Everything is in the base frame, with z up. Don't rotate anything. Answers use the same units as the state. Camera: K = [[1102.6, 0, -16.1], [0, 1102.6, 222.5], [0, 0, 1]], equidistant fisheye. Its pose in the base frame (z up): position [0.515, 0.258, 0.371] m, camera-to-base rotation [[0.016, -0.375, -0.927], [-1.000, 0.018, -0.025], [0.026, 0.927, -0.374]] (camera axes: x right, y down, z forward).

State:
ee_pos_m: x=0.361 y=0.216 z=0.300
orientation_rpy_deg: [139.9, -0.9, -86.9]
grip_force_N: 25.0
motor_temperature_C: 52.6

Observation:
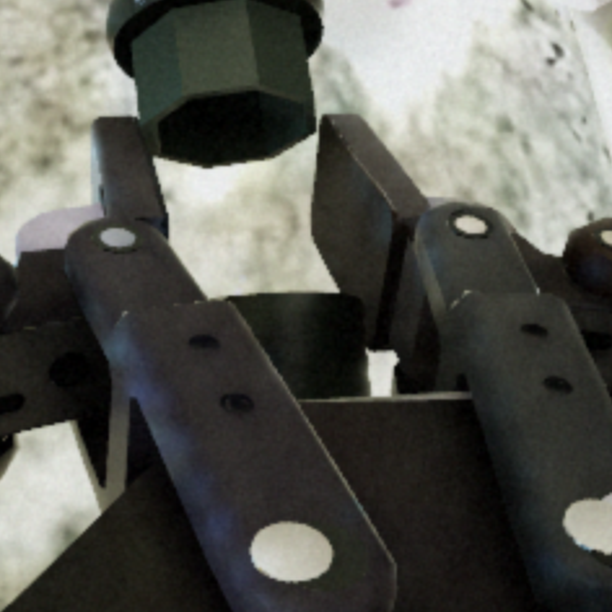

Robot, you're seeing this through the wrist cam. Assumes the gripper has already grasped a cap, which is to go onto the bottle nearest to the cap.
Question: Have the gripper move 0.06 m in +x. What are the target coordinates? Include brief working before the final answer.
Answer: Now at x=0.361 y=0.216 z=0.300
Move by x=0.060 y=0.000 z=0.000
x: 0.361 + 0.060 = 0.421
y: 0.216 + 0.000 = 0.216
z: 0.300 + 0.000 = 0.300
Final answer: x=0.421 y=0.216 z=0.300
